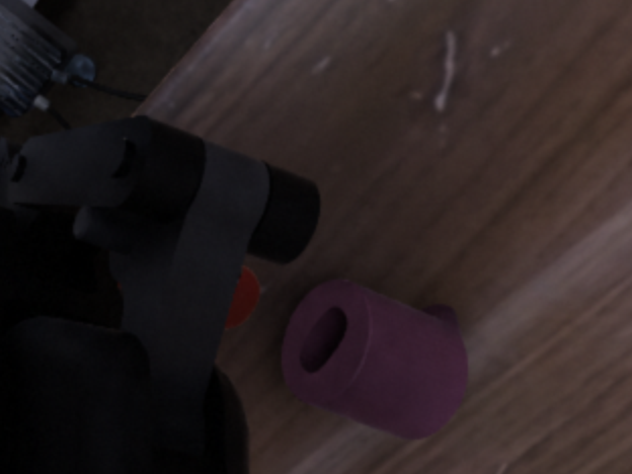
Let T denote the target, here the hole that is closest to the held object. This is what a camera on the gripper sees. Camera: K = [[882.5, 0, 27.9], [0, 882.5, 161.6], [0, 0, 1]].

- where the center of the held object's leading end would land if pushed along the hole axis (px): (324, 333)
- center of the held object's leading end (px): (252, 305)
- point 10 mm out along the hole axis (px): (291, 327)
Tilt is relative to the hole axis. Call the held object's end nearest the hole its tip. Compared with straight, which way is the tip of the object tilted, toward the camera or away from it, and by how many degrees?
Toward the camera, 3.7°
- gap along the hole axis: 23.0 mm
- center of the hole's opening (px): (322, 339)
